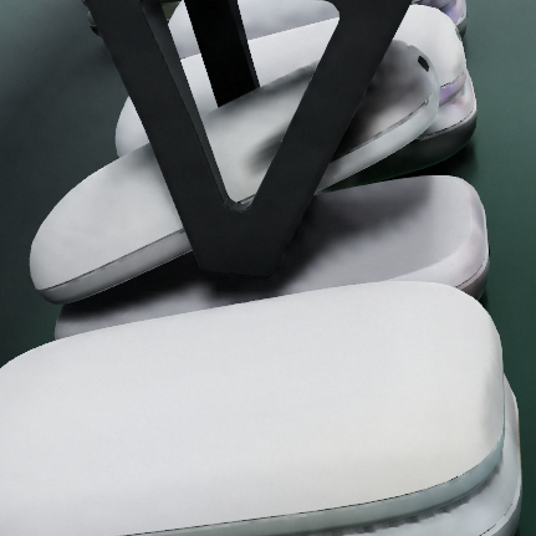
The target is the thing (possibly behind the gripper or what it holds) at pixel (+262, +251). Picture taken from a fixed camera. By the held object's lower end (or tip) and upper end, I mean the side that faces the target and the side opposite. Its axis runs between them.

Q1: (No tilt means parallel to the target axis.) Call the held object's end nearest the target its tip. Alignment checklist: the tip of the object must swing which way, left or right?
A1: left
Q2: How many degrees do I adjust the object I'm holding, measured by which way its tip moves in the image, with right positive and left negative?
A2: -11.3°
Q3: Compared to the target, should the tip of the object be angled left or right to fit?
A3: Left.
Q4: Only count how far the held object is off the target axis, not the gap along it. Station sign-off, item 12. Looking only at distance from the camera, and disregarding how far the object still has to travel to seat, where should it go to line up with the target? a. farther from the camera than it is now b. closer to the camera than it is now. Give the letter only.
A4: b
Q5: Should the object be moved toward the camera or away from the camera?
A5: toward the camera
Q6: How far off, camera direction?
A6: 2.7 mm too far from the camera.
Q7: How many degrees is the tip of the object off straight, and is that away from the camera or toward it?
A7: 10.2°, toward the camera
